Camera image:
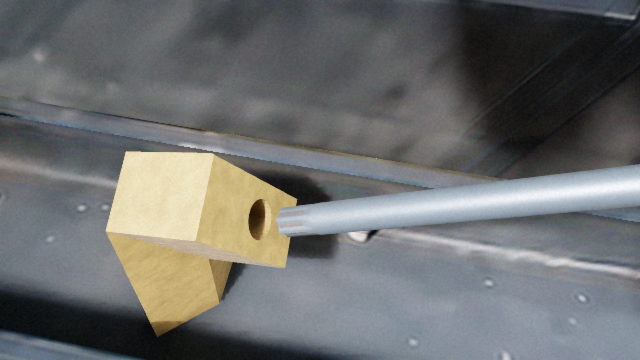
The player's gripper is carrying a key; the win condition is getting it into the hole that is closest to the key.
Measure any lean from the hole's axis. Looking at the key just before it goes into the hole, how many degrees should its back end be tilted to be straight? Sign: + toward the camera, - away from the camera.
-2°
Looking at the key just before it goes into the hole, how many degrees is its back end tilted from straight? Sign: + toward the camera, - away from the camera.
+2°
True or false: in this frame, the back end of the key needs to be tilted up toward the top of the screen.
False
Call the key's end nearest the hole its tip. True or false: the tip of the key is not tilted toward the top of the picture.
True
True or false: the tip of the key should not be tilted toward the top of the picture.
False
